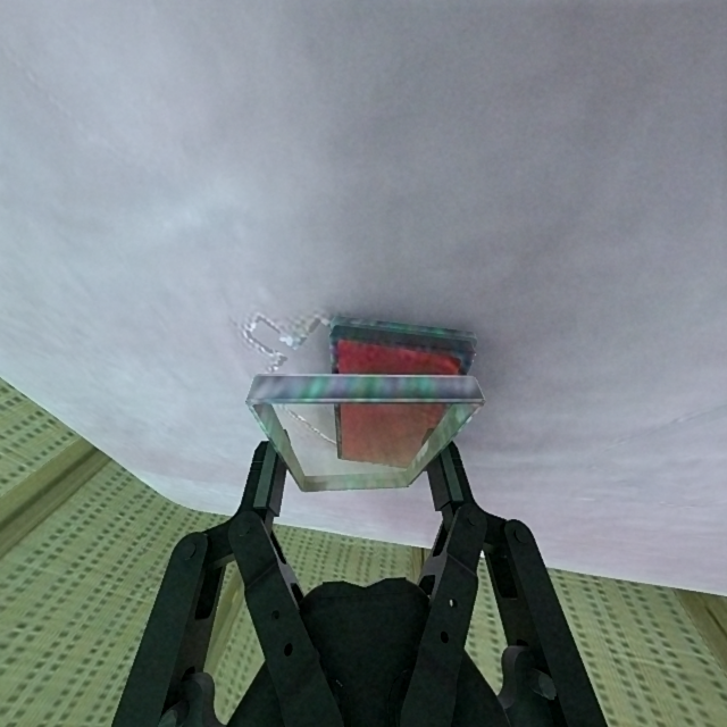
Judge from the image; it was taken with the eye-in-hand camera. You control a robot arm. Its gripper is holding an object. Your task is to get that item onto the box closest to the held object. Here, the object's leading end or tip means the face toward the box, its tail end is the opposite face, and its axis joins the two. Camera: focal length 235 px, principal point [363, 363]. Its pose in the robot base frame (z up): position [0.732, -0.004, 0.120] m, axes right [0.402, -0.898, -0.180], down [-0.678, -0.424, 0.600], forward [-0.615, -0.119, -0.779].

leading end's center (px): [359, 443]
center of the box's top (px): [388, 419]
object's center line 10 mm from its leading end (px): [360, 462]
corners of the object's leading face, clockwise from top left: [251, 373], [479, 375], [407, 474], [302, 476]
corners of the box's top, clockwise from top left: [327, 332], [477, 351], [427, 476], [336, 458]
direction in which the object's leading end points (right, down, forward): [-0.04, -0.77, 0.64]
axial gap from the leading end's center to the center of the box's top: 28.0 mm
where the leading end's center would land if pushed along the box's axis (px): [368, 406]

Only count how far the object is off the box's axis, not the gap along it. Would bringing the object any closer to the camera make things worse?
Yes

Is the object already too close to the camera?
Yes

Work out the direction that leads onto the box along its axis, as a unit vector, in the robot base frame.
[0.00, 0.00, -1.00]

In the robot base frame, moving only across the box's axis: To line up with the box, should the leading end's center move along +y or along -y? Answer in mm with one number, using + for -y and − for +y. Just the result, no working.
16.8

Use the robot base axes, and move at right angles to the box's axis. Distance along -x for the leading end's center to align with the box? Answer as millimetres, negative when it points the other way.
3.5

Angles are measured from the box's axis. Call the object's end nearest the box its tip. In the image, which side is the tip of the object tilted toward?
Left

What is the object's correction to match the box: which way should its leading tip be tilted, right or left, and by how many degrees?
Right, 13 degrees

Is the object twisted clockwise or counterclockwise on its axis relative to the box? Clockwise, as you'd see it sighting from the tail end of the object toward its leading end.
clockwise

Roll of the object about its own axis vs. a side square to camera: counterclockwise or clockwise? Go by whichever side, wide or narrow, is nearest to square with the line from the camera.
clockwise

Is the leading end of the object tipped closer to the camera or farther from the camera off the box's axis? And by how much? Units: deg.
12° closer

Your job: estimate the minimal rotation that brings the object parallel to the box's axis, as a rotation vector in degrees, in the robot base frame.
[-16, 6, 0]
